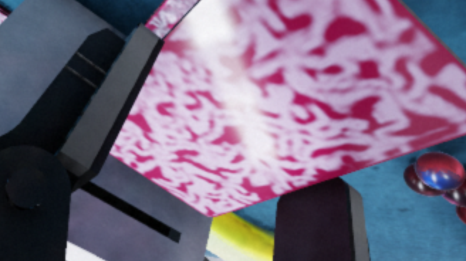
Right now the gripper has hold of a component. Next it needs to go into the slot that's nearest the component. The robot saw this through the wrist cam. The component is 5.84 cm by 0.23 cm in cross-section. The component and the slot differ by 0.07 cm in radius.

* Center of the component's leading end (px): x=147, y=174
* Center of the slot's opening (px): x=106, y=197
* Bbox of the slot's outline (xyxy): [34, 153, 170, 236]
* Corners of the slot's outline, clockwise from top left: x=40, y=153, x=170, y=227, x=167, y=236, x=34, y=162
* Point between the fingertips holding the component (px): x=230, y=133
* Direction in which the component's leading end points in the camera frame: [-0.54, 0.47, 0.69]
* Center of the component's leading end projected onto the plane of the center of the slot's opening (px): x=120, y=188
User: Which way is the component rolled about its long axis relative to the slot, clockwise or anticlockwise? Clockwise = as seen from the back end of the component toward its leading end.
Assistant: Clockwise
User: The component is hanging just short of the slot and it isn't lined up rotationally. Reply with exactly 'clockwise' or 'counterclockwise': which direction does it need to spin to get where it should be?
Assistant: counterclockwise
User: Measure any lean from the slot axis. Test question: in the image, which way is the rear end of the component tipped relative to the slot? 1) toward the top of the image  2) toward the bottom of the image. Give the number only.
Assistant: 1
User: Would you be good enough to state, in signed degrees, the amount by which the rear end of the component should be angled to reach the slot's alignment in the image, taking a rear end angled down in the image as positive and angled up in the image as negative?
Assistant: +1.7°
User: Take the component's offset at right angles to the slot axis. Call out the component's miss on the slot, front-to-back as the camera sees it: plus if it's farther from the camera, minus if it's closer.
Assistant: +6.9 mm
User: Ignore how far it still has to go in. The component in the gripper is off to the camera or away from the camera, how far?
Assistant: Away from the camera, 6.9 mm.
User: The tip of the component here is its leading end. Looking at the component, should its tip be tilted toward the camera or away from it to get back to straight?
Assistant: away
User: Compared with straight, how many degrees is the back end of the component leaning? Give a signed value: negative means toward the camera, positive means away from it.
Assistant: +3.7°
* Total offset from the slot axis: 6.9 mm
